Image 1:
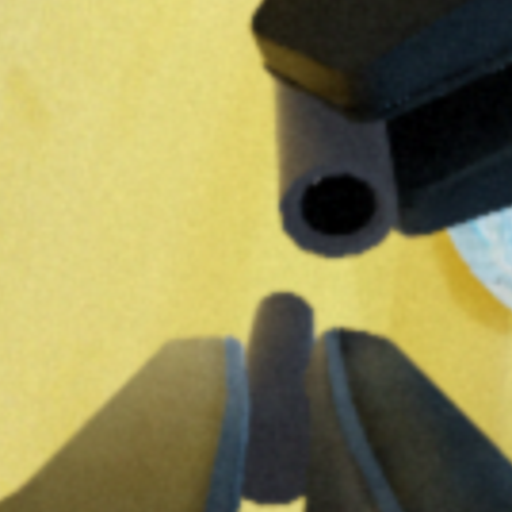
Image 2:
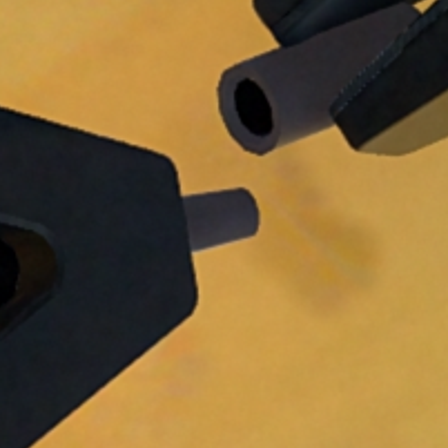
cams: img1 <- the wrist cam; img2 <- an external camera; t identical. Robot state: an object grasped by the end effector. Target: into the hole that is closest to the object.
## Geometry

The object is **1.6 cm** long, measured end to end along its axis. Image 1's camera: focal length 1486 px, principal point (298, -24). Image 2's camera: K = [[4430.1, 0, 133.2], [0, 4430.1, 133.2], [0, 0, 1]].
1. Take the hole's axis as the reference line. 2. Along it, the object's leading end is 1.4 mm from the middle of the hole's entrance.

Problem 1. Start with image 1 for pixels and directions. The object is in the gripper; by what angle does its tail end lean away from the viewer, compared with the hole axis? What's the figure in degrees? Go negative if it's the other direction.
-9

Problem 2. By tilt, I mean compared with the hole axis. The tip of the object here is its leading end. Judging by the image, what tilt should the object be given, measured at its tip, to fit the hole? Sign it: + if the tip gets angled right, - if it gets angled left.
-4°

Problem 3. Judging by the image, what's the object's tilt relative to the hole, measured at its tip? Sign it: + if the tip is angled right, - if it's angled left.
4°

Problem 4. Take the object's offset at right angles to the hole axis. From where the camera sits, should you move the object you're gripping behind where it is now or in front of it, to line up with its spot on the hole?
In front

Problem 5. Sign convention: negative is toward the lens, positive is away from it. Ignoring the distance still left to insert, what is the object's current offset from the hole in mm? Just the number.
8.3
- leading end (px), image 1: (284, 318)
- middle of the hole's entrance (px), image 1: (339, 211)
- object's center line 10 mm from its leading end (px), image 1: (275, 404)
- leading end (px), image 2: (246, 212)
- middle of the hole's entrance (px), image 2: (249, 110)
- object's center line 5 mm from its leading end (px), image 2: (198, 222)
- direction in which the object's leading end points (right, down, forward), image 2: [0.85, -0.16, 0.50]
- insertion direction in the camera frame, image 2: [0.78, -0.29, 0.56]
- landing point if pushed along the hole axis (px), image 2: (258, 207)
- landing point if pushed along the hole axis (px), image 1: (283, 305)
